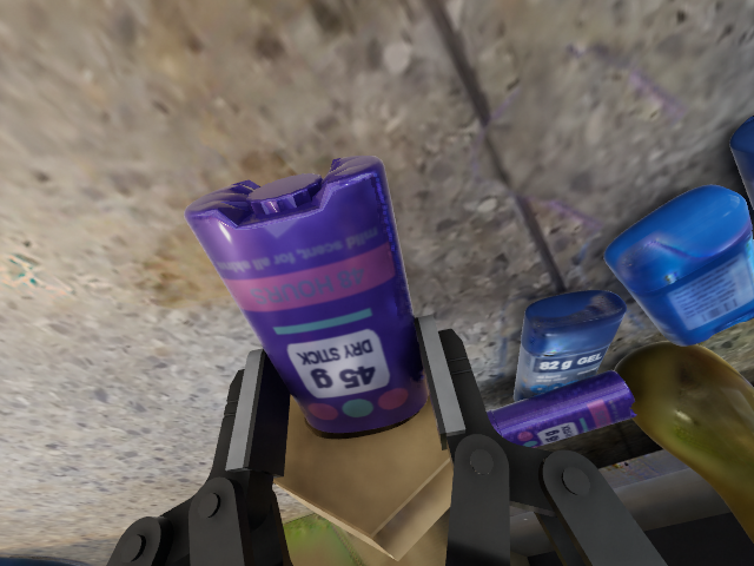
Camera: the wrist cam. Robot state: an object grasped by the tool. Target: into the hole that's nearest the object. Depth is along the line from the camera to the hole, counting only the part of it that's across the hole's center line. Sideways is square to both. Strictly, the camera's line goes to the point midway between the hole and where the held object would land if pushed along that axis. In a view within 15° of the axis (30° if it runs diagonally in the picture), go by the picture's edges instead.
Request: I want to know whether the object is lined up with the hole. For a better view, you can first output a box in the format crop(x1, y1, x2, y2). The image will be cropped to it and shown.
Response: crop(140, 70, 590, 520)
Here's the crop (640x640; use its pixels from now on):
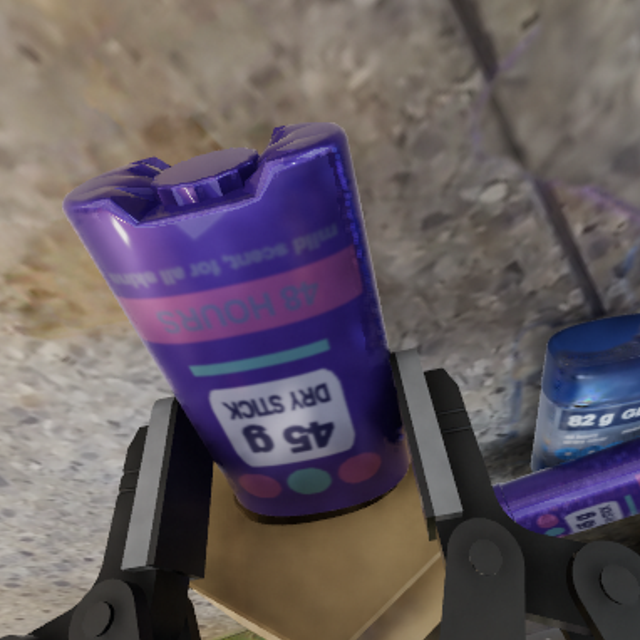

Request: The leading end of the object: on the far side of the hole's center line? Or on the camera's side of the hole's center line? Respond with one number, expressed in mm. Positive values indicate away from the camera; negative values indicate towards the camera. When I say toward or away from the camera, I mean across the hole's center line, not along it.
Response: -2

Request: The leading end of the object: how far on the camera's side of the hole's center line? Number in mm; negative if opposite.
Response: 2
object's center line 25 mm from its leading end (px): (299, 411)
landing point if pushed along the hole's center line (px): (324, 473)
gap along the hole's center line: 4 mm
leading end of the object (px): (321, 466)
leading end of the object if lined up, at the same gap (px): (313, 464)
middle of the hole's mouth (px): (317, 471)

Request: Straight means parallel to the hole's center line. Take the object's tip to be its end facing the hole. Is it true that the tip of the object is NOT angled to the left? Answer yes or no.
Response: no

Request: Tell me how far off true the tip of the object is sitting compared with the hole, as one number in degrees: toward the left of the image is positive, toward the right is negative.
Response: 4°

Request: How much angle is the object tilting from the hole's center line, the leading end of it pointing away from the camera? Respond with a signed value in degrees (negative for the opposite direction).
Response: -3

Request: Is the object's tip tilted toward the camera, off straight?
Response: Yes.
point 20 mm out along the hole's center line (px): (297, 435)
